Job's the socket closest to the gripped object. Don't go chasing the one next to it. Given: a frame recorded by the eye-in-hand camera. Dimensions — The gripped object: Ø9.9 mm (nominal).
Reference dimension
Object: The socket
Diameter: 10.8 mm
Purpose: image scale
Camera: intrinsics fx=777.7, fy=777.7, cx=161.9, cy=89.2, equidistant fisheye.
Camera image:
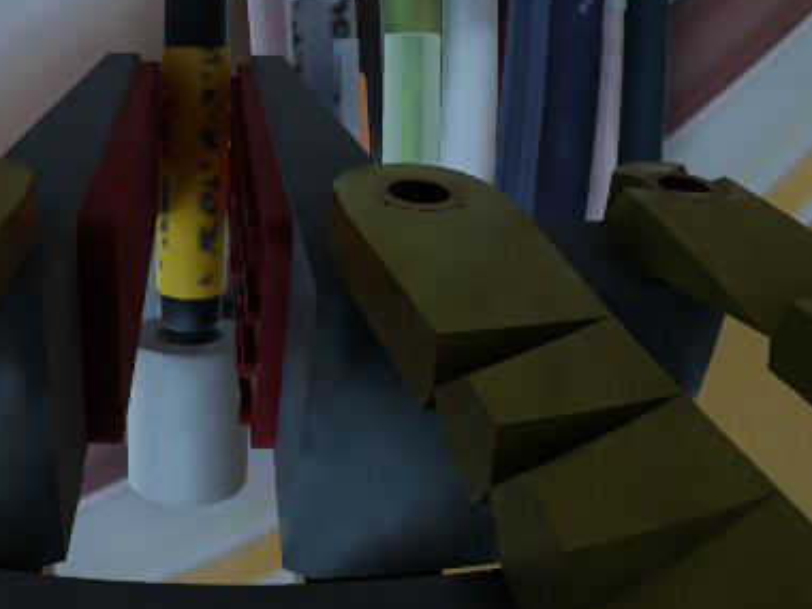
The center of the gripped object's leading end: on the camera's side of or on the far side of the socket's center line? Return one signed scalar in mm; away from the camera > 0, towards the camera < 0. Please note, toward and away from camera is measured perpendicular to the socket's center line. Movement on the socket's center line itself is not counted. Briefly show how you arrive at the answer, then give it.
Leading end at (190, 324), socket at (188, 333)
Gap along the axis ≈ 4.7 mm
Pushed straight in, it lands at (190, 353)
Its miss has a component of 19.8 px towards the camera
Scale that way ≈ 2.21 px/mm
Offset = 19.8 / 2.21 = 9.0 mm
Answer: -9.0
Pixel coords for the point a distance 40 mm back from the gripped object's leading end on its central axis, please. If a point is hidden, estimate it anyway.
(195, 50)
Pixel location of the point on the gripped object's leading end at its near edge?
(190, 334)
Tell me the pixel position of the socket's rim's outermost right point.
(222, 333)
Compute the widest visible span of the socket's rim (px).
68 px
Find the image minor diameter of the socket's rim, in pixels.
23 px
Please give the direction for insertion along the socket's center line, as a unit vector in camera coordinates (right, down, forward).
[0.00, 1.00, 0.03]
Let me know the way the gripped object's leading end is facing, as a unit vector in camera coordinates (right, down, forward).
[-0.01, 1.00, 0.04]
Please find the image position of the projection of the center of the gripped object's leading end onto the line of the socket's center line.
(188, 306)
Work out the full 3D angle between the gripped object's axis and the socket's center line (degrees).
1°
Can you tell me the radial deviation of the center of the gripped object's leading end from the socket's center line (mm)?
8.9 mm
